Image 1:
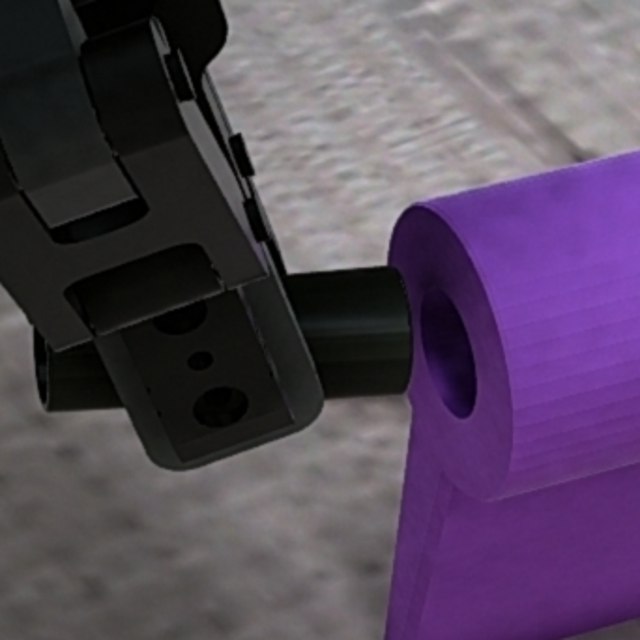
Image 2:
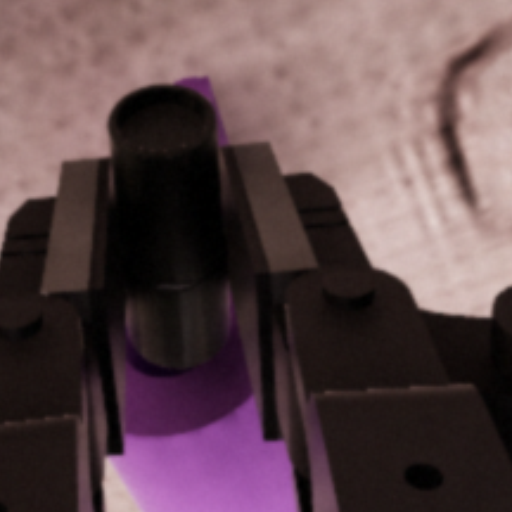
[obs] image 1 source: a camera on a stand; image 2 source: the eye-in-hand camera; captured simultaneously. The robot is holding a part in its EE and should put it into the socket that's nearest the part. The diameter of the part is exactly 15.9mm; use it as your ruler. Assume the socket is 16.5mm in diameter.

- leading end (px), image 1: (399, 330)
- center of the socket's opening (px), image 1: (448, 353)
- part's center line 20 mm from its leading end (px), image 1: (237, 342)
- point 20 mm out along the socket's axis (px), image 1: (296, 391)
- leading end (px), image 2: (179, 325)
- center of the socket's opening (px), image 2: (170, 333)
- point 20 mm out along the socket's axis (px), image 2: (135, 255)
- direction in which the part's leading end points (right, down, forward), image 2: [0.08, 0.71, 0.70]
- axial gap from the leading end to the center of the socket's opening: 6 mm
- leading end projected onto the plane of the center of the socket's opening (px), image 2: (187, 346)
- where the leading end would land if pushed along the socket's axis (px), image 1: (440, 319)
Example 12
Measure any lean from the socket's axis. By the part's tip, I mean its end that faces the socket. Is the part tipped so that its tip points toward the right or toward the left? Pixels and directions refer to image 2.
Its tip points toward the left.
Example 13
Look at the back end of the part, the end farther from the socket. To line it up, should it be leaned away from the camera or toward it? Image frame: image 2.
Away
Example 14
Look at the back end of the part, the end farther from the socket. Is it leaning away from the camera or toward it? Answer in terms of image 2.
Toward it
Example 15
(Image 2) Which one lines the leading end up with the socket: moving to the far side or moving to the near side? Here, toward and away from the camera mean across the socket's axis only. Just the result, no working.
far side
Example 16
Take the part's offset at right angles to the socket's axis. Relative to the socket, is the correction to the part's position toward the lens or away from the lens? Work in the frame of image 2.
Away from the lens
